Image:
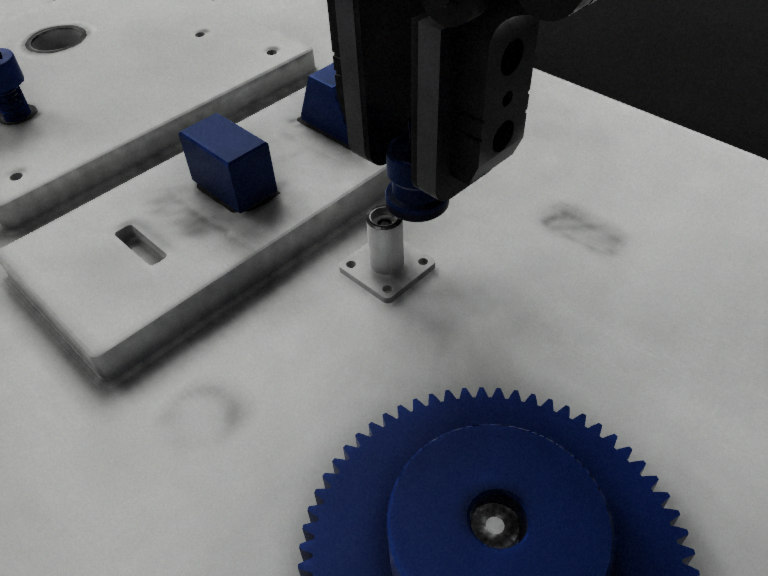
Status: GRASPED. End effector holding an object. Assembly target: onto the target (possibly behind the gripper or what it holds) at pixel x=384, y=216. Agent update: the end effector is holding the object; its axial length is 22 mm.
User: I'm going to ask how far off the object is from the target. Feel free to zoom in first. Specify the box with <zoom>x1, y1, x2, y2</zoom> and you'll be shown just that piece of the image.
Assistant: <zoom>320, 80, 510, 270</zoom>
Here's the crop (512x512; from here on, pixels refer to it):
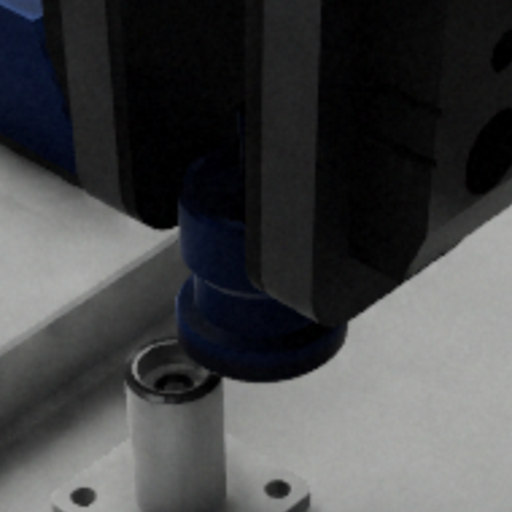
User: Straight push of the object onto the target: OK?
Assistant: No. Move the object 7.6 mm to the left and 2.1 mm nearer to the camera. Then slide it straight on.
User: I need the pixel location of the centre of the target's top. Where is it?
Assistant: (173, 366)
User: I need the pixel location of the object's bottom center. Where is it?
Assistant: (261, 330)
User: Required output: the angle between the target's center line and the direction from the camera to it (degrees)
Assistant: 50
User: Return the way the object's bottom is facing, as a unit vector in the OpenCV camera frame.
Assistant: [0.03, 0.69, 0.72]
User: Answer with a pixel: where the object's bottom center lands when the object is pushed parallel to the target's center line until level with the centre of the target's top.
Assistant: (261, 347)
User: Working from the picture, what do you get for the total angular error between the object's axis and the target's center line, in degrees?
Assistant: 1
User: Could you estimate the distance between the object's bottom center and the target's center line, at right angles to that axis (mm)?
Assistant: 7.8
